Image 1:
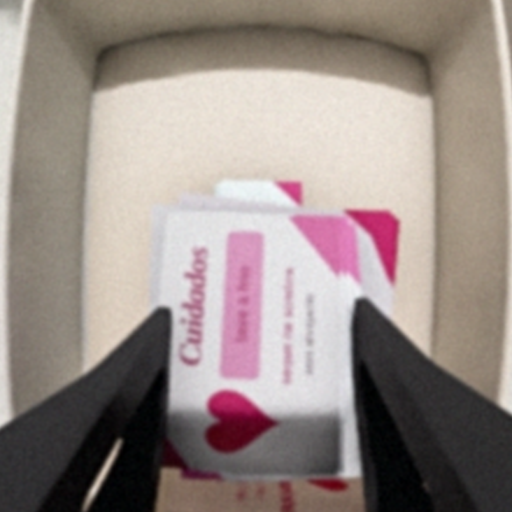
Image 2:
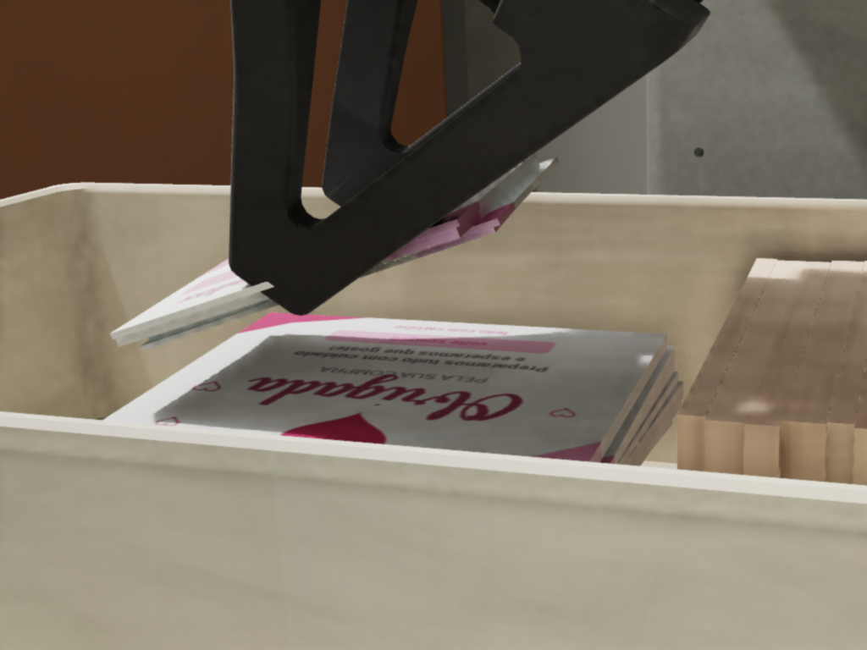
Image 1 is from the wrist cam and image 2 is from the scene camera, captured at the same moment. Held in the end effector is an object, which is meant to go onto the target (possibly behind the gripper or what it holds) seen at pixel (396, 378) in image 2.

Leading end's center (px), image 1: [273, 349]
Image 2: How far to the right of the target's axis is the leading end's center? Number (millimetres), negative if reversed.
-5
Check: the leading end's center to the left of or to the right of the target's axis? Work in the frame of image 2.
Left
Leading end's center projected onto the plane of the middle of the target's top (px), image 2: [367, 375]
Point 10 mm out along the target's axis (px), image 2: [392, 324]
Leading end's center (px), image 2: [359, 255]
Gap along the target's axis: 22 mm
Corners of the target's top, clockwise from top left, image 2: [79, 433], [269, 309], [668, 331], [580, 479]
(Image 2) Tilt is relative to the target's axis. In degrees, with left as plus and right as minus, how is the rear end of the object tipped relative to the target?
+18°
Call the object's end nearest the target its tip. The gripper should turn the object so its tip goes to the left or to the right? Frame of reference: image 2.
So the tip goes to the left.
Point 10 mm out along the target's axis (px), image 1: [268, 358]
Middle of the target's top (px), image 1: [268, 348]
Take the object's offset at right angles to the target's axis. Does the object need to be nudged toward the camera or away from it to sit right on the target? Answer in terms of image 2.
Toward it
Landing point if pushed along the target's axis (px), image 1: [271, 329]
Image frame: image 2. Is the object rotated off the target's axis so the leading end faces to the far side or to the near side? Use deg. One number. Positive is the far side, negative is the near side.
-6
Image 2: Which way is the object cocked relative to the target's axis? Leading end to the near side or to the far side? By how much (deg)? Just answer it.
Near side, 6°
